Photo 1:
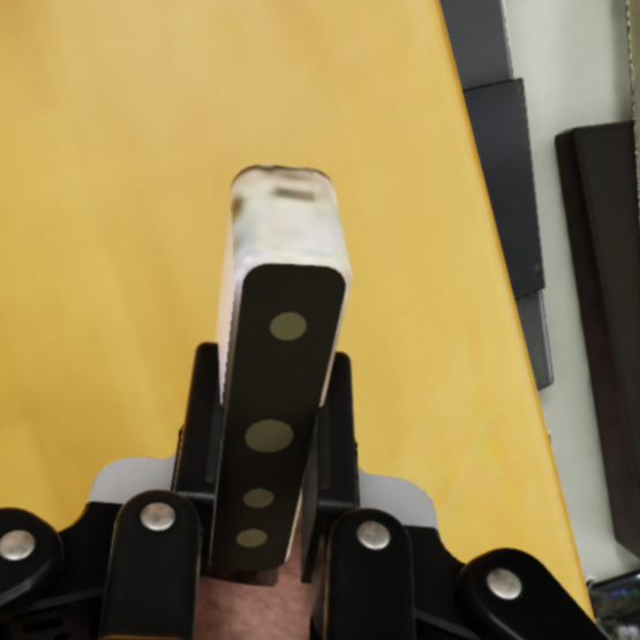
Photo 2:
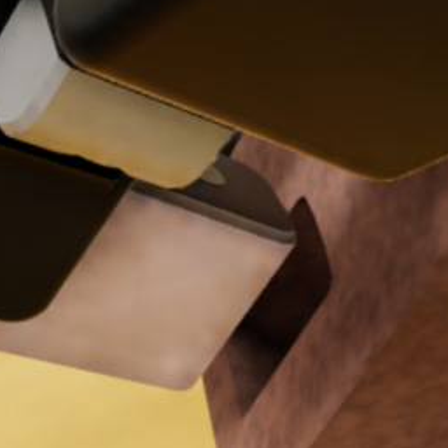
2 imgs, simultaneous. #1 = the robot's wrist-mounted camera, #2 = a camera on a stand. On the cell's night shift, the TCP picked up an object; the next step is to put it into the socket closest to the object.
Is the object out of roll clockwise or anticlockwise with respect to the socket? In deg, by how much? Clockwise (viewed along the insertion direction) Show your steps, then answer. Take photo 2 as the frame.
Across its leading end, its midline runs from (185, 352) to (288, 206)
Matched to the socket, that would run from (183, 345) to (292, 213)
So it's rolled about 7° anticlockwise
So: Anticlockwise, 7 degrees
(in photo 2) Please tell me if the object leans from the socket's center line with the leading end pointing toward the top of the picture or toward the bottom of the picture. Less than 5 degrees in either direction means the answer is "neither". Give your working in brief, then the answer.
Leading end at (235, 281)
10 mm back along its center line: (168, 260)
If it were straight, that would be at (161, 263)
The difference has a component of 4.4 px toward the top of the picture
At about 8.25 px/mm, that's 4.4 / 8.25 = 0.5 mm
Its tail end leans asin(0.5 / 10) = 3° that way, so its leading end points toward the bottom of the picture
So: neither
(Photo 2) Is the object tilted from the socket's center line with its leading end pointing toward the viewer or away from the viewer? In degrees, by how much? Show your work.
If it were straight, the object would be seen about 66° from end-on
It's seen about 57° from end-on
Its tail end leans 66 - 57 = 9° toward the viewer, so its leading end points away from the viewer
So: Away, 9 degrees
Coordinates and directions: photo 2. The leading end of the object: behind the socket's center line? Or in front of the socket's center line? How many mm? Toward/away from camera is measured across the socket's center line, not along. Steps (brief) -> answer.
Photo 2: leading end at (235, 281), socket at (273, 304)
Photo 1: leading end at (242, 523), socket at (238, 536)
Let g be the gap along the axis, d the offset away from photo 2's camera, and s the offset downward in photo 2
s ≈ -1.7 mm
In photo 2 it looks 5.3 mm out along the axis: 0.9 g + 0.44 d = 5.3
In photo 1 it looks 0.0 mm across the axis (right is positive): 0.69 d - 0.73 s = 0.0
Solving: g = 6.8 mm, d = -1.8 mm
So: In front, 1.8 mm
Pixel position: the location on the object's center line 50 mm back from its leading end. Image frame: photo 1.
(268, 355)
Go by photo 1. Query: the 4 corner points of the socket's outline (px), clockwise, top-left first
(203, 488), (280, 501), (277, 589), (191, 575)
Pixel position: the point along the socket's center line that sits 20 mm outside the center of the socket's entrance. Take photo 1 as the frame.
(257, 471)
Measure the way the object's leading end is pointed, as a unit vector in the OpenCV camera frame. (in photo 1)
[-0.13, 0.73, 0.67]
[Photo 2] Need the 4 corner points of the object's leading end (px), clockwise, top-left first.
(268, 174), (309, 240), (202, 390), (170, 317)
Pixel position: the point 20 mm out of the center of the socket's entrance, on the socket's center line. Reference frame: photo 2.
(127, 269)
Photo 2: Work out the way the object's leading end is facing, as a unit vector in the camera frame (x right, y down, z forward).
[0.70, 0.25, 0.67]
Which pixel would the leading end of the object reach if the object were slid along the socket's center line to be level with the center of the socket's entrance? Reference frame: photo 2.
(282, 293)
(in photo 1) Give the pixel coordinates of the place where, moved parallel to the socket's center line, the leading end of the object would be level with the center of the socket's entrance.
(236, 544)
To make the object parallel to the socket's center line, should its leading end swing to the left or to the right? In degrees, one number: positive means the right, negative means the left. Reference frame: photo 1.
-4
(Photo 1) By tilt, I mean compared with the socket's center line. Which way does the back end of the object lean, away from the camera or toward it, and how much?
Toward the camera, 9 degrees.
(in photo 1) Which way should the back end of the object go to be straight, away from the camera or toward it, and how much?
Away from the camera, 9 degrees.
